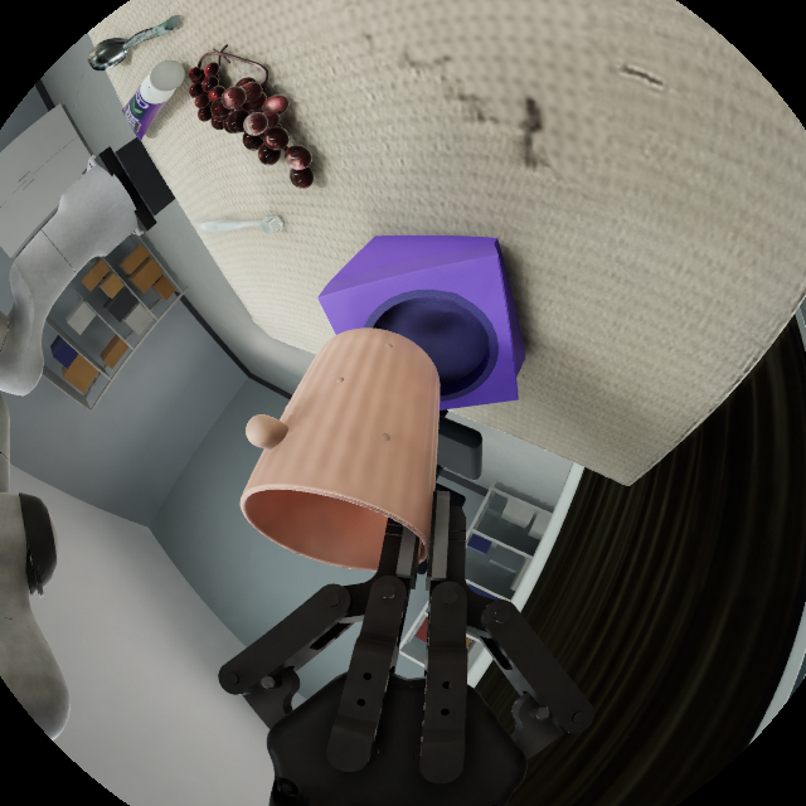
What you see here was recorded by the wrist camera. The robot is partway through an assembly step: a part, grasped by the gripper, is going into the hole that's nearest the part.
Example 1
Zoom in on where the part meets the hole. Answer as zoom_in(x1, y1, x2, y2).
zoom_in(150, 220, 600, 670)
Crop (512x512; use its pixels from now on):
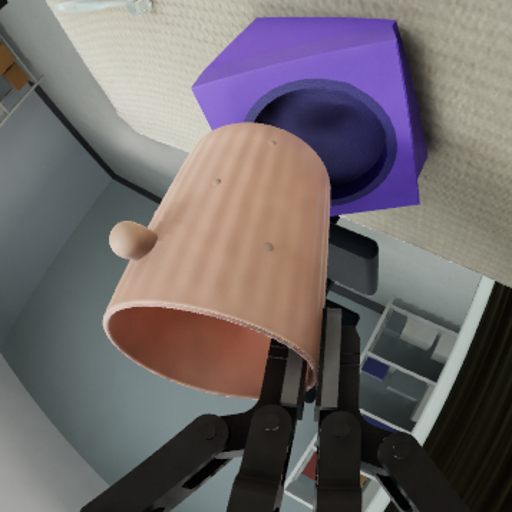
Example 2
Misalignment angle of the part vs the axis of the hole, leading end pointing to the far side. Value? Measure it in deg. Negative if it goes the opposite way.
0.5
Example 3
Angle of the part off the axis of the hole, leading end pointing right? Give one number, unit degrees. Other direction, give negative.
0.8
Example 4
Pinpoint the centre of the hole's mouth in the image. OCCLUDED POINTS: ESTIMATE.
[317, 149]
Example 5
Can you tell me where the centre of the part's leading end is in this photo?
[257, 183]
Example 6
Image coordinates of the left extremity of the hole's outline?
[248, 136]
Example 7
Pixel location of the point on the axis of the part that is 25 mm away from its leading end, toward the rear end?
[247, 218]
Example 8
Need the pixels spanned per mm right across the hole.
1.7
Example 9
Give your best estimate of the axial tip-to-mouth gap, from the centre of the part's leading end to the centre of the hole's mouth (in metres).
0.035
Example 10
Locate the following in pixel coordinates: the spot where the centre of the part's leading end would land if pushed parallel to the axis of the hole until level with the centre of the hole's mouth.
[268, 144]
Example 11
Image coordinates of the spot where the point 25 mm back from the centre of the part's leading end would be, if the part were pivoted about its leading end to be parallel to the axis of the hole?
[247, 218]
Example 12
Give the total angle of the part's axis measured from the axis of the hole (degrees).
0.9
